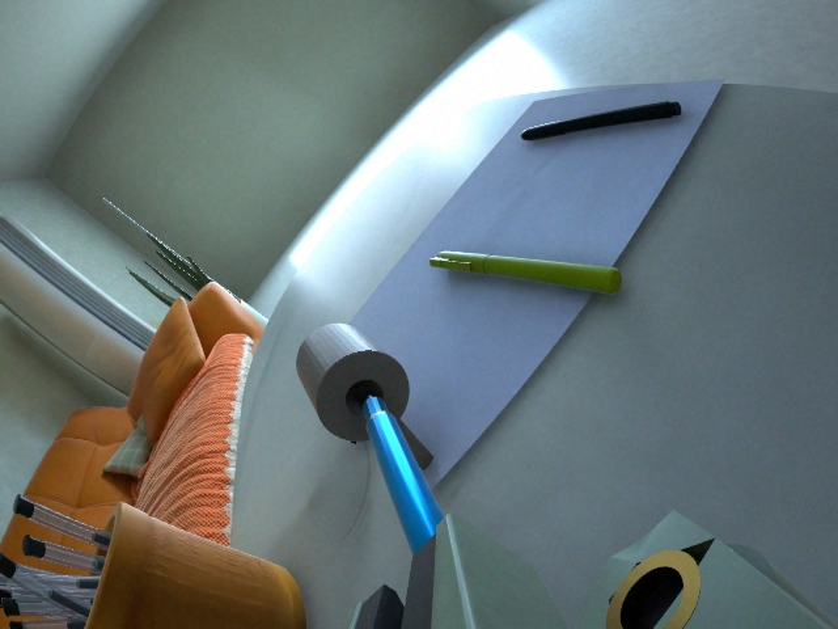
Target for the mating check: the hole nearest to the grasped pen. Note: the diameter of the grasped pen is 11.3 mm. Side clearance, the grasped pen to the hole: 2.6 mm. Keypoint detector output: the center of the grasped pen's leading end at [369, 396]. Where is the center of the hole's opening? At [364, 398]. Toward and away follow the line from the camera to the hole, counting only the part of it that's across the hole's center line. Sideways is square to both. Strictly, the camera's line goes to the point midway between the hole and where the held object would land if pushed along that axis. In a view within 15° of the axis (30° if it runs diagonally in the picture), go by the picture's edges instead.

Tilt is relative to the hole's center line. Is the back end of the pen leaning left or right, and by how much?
Left, 9°
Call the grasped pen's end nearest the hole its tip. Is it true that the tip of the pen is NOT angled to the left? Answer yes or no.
yes
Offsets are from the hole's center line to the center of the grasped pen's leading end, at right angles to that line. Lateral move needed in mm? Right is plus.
-2 mm
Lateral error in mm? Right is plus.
2 mm
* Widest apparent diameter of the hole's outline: 40 px
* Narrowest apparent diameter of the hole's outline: 35 px
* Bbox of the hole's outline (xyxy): [345, 379, 383, 416]
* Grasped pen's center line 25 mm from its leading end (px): [382, 427]
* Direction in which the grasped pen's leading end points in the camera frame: [-0.28, -0.26, 0.92]
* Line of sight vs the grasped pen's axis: 28 degrees
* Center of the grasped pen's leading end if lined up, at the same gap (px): [365, 399]
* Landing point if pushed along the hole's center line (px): [369, 396]
